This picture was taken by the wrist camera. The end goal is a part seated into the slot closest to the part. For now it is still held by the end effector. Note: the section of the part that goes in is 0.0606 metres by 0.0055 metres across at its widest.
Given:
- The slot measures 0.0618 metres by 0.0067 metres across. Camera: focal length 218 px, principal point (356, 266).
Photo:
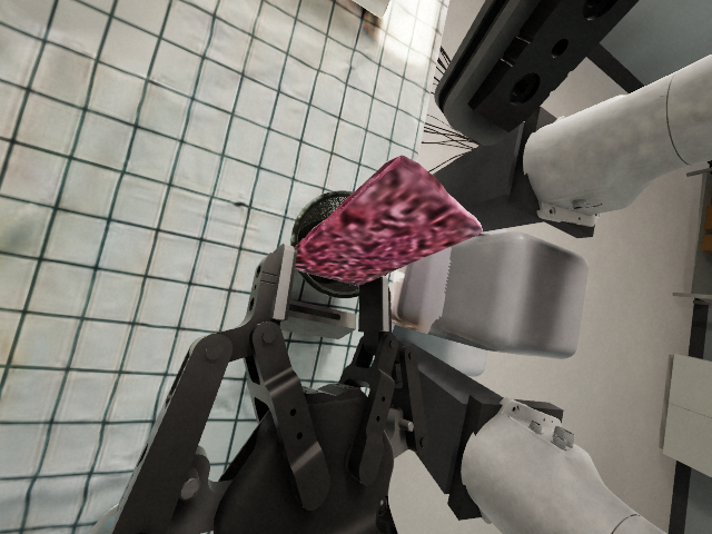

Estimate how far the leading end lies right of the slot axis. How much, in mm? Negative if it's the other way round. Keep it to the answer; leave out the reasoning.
-22.8

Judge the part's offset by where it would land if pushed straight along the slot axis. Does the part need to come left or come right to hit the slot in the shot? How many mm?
Right, 22.8 mm

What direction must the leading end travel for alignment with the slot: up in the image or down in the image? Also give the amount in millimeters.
up, 11.0 mm

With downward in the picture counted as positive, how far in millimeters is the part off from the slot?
+11.0 mm

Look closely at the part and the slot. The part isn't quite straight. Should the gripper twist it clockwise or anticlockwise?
clockwise

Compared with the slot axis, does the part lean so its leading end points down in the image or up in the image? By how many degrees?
up, 7.2 deg

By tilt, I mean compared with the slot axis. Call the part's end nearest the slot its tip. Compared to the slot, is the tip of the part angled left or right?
Left.

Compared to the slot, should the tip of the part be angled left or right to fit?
Right.

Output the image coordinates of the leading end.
(324, 274)

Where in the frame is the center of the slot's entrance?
(313, 311)

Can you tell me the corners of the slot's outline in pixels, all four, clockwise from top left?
(283, 302), (340, 314), (340, 320), (281, 308)

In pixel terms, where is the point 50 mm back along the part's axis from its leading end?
(376, 243)

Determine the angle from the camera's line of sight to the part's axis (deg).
37.2 deg

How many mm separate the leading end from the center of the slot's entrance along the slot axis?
86.4 mm

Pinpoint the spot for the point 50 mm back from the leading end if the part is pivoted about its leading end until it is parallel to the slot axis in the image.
(362, 227)

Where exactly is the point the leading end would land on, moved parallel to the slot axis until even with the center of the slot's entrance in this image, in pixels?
(288, 318)
